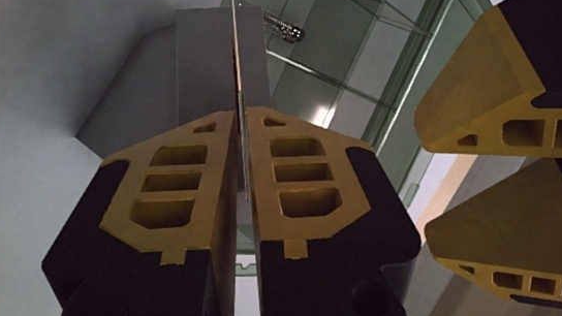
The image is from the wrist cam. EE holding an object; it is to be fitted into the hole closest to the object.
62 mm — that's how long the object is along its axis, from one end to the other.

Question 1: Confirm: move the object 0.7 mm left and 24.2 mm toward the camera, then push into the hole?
Not yet. That move goes the wrong way. Shift the object 0.7 mm left and 24.2 mm away from the camera. Then guide it straight in.

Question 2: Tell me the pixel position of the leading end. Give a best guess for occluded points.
(244,142)

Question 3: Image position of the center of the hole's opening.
(238,80)

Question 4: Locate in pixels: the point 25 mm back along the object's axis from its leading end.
(241,100)

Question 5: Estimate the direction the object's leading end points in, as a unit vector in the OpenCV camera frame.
[-0.03, 0.46, 0.89]

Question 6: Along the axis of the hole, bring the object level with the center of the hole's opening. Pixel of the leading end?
(244,145)
